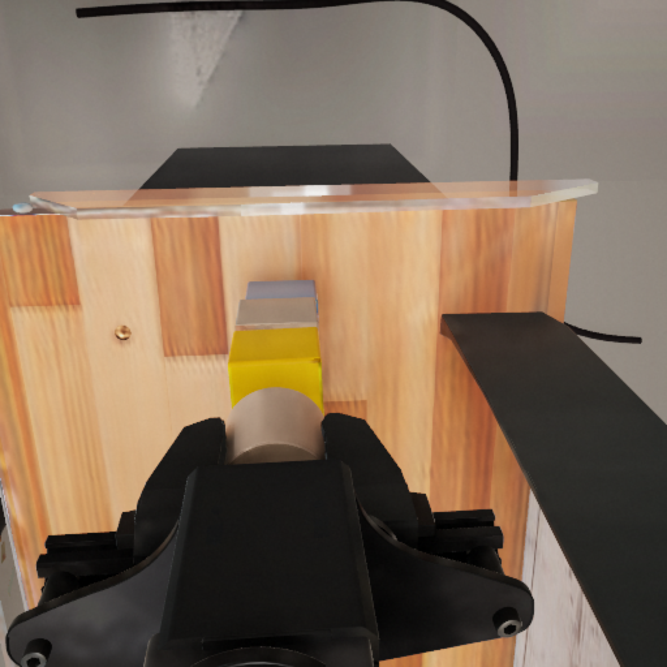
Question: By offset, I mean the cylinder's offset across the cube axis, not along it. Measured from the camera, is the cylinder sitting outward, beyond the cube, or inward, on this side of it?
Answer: Inward
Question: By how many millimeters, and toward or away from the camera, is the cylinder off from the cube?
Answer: 3 mm toward the camera.
